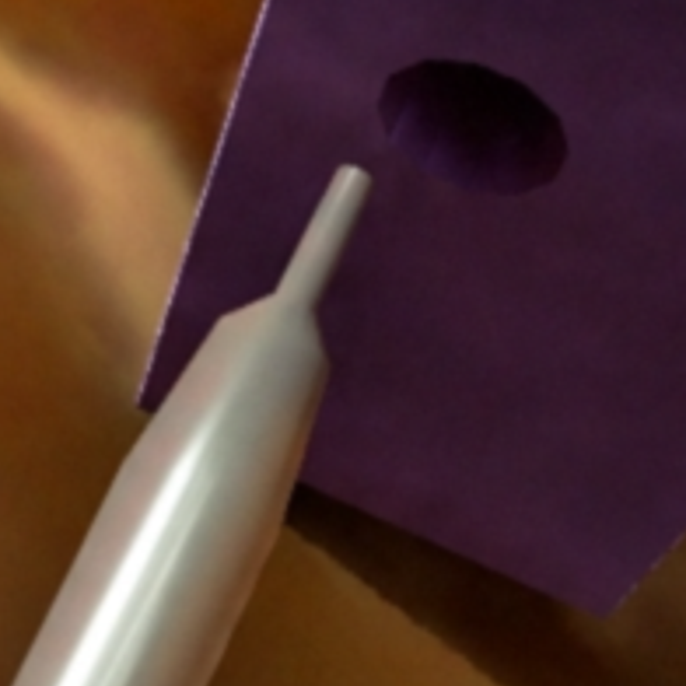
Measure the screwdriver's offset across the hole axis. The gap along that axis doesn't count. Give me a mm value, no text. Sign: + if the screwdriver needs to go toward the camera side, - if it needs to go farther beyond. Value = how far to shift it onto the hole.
2.7
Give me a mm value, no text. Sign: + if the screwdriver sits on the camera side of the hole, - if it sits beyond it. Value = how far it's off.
-2.7
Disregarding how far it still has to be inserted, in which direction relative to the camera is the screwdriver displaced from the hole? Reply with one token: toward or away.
away
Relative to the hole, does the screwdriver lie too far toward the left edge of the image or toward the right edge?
It lies too far toward the left edge.
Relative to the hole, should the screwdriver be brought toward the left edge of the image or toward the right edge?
It should be brought toward the right edge.
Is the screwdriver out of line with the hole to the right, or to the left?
left
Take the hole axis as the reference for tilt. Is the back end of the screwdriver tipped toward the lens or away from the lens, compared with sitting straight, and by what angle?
Away from the lens, 10°
